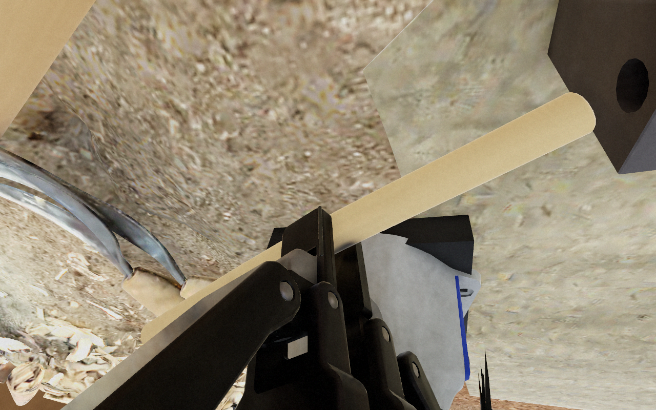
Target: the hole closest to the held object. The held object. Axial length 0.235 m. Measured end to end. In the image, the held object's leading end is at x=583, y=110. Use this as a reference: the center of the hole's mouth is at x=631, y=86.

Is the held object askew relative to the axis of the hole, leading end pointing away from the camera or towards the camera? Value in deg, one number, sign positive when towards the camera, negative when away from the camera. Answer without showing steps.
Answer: 2
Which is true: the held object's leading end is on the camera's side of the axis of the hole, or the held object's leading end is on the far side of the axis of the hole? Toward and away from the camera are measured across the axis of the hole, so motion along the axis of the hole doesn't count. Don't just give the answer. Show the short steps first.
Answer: Leading end at x=583, y=110, hole at x=631, y=86
Gap along the axis ≈ 13.5 mm
Pushed straight in, it lands at x=641, y=99
Its miss has a component of 10.4 px towards the camera
Scale that way ≈ 2.26 px/mm
Offset = 10.4 / 2.26 = 4.6 mm
=> camera's side
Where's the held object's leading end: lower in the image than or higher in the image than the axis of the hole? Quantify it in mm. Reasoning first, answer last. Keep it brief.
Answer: Leading end at x=583, y=110, hole at x=631, y=86
Gap along the axis ≈ 13.5 mm
Pushed straight in, it lands at x=641, y=99
Its miss has a component of 14.5 px down in the image
Scale that way ≈ 3.55 px/mm
Offset = 14.5 / 3.55 = 4.1 mm
=> lower, 4.1 mm
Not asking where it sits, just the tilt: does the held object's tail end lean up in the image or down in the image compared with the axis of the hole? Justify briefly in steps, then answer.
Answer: Leading end at x=583, y=110
50 mm back along its center line: x=429, y=190
If it were straight, that would be at x=412, y=141
The difference has a component of 51.1 px down in the image
At about 2.76 px/mm, that's 51.1 / 2.76 = 18.5 mm
Its tail end leans asin(18.5 / 50) = 22° that way, so its leading end points up in the image
=> down
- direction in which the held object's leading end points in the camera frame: [0.79, -0.46, -0.41]
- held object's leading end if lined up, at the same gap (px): x=575, y=97
